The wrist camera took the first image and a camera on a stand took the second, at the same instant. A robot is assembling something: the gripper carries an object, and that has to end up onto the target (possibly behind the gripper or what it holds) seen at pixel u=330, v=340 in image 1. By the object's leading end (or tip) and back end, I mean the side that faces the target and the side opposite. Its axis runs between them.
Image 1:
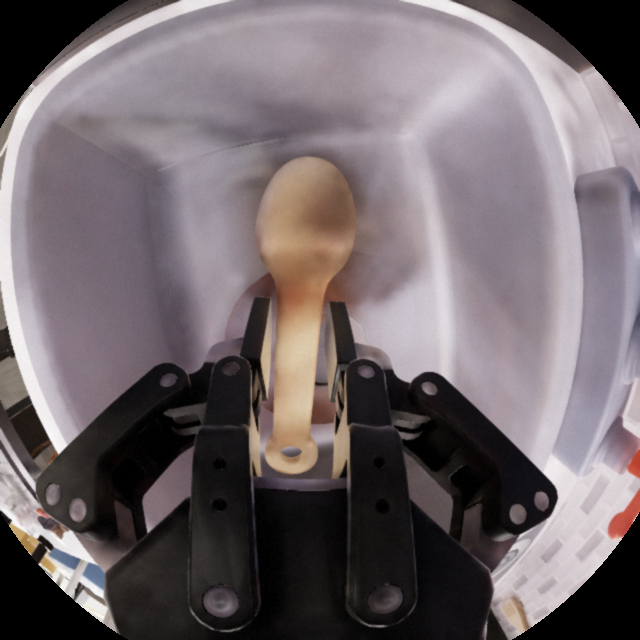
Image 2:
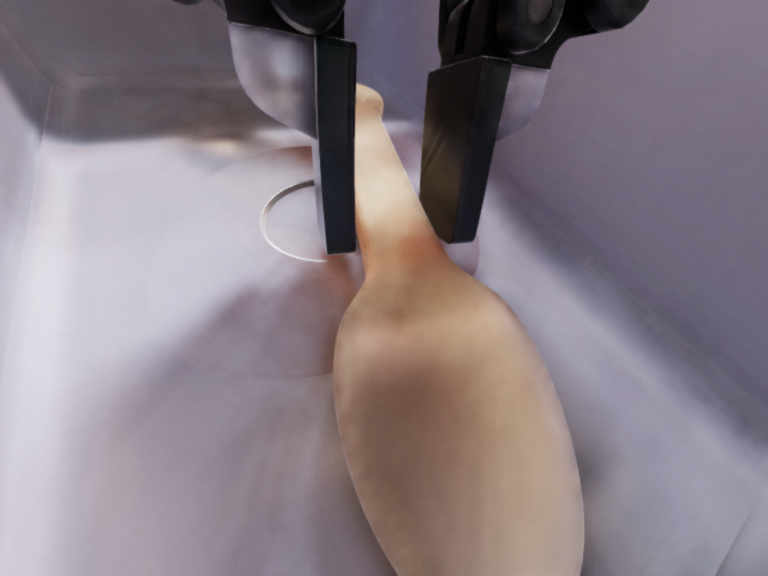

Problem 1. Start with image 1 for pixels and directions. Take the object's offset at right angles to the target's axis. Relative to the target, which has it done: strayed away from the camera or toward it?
toward

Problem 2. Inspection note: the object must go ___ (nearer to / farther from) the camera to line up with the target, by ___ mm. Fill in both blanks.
Farther from, 10 mm

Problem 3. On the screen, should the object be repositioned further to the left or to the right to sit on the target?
It should be repositioned further to the right.

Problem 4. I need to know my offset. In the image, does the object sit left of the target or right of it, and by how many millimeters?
Left of it, 16 mm

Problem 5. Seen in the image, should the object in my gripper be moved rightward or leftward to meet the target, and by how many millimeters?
Rightward, 16 mm
